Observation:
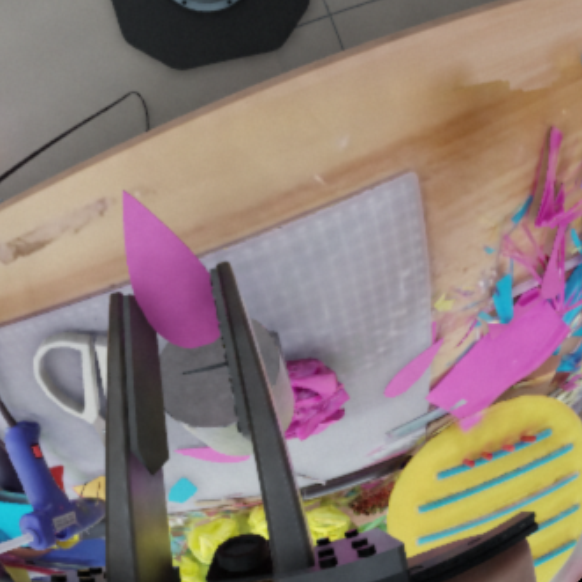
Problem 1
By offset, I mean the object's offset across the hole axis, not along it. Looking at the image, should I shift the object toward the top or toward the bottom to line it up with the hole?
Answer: Shift it toward the top of the image.

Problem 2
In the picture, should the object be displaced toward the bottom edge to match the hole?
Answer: No

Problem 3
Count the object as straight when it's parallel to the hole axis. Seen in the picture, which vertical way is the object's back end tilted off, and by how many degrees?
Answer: Up, 12°

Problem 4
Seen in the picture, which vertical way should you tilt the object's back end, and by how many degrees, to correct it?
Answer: Down, 12°

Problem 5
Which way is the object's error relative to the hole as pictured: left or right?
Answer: Right
